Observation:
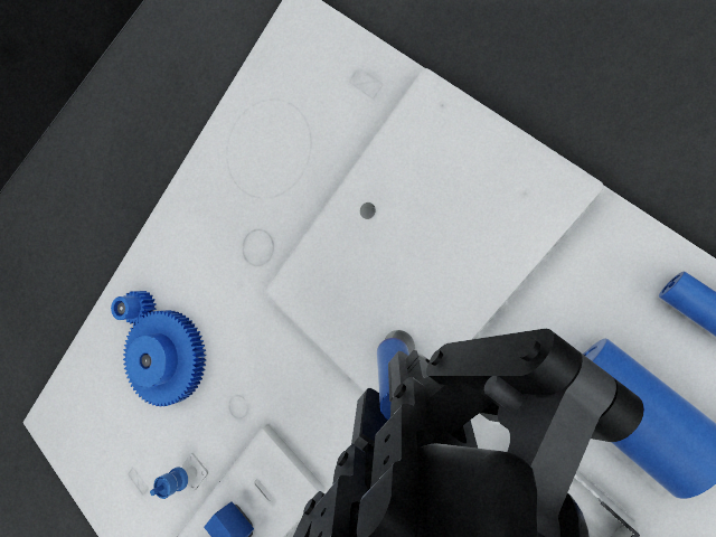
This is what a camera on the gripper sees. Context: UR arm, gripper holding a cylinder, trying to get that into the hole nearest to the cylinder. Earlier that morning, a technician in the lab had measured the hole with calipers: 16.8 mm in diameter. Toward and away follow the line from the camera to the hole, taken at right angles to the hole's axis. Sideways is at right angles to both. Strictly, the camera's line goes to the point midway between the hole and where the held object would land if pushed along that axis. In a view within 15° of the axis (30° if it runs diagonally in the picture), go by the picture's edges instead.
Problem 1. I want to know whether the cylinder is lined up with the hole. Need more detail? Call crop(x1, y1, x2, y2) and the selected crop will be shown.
crop(350, 300, 470, 420)
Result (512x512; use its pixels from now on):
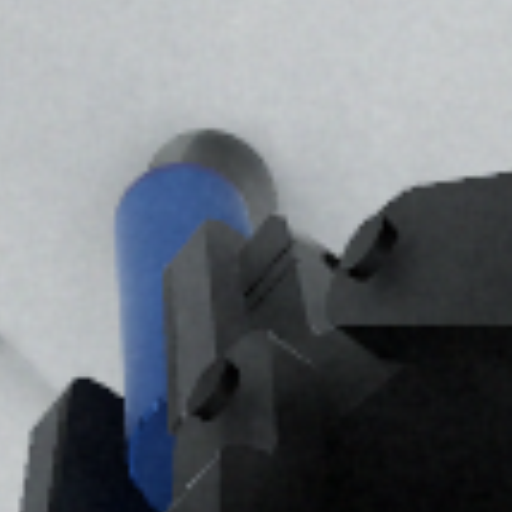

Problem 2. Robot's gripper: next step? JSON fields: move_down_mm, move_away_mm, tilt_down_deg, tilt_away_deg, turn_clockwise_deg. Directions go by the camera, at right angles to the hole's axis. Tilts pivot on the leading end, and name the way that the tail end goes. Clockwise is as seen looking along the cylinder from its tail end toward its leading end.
{"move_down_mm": -1.2, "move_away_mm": -2.7, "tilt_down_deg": -24, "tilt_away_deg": 13, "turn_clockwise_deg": 0}

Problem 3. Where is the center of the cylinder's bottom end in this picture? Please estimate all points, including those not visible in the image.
(180, 223)

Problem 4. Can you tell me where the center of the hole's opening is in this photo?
(208, 200)

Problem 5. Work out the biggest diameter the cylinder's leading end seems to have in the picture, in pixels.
136

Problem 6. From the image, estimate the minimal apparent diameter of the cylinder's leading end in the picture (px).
125

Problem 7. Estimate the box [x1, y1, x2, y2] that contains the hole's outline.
[142, 130, 276, 270]

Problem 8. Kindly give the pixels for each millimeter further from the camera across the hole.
7.9

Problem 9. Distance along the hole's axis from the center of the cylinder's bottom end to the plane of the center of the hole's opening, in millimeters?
5.0 mm

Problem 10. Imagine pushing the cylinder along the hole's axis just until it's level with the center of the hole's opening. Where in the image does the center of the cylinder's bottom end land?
(193, 218)

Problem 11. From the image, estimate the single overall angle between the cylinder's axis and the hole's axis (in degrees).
26.8
